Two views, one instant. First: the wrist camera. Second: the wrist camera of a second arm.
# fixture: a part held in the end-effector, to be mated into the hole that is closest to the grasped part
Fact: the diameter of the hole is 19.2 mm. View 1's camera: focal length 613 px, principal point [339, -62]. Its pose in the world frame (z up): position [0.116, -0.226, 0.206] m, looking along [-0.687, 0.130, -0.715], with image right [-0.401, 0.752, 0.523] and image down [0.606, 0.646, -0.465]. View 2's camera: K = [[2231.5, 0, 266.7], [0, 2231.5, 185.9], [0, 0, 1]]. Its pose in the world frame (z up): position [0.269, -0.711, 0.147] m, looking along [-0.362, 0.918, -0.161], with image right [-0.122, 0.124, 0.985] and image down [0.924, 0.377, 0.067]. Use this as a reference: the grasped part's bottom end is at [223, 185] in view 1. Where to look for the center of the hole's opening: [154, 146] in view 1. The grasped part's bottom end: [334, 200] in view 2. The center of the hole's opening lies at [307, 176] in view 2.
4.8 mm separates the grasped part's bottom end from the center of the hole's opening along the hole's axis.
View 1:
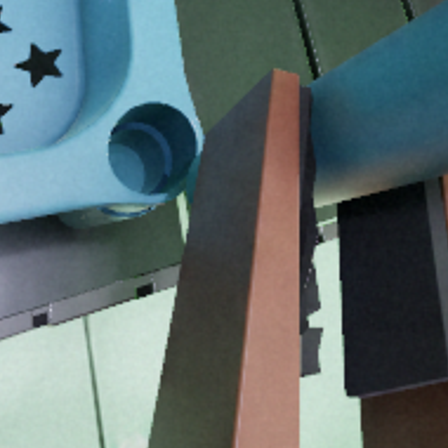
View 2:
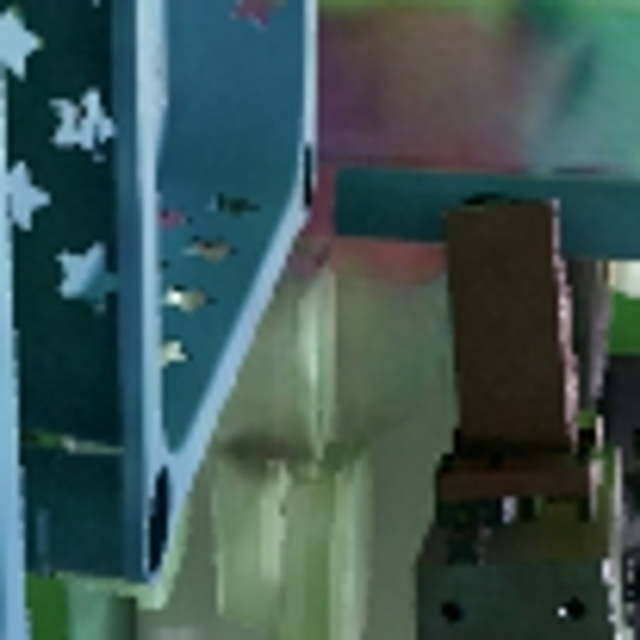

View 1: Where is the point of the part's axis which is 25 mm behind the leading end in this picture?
[276, 162]
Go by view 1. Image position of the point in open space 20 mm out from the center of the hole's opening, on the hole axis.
[186, 123]
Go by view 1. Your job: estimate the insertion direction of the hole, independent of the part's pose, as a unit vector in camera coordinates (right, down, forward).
[-0.52, 0.46, 0.71]
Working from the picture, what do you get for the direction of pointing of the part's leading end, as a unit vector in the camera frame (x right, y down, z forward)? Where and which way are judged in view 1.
[-0.53, 0.46, 0.71]
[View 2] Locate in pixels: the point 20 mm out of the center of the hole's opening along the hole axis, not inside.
[389, 182]
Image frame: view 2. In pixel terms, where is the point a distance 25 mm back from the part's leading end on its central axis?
[433, 208]
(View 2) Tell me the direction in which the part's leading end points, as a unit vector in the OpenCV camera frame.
[-0.99, -0.07, 0.15]
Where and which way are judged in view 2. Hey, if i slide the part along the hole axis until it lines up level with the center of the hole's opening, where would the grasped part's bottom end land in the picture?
[315, 199]
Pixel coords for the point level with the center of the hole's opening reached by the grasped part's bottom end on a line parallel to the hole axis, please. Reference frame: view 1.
[214, 189]
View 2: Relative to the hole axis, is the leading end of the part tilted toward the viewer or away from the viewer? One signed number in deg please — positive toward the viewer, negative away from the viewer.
0.8
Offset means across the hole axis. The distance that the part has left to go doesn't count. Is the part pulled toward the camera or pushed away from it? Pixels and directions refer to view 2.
pushed
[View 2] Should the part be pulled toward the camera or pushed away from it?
pulled
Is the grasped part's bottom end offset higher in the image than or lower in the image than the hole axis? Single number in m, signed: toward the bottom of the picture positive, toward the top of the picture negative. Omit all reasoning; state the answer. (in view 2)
0.0055
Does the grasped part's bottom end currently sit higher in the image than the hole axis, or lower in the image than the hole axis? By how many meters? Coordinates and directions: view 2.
0.0055 m lower
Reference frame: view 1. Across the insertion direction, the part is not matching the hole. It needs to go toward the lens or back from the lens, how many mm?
Toward the lens, 7.9 mm.
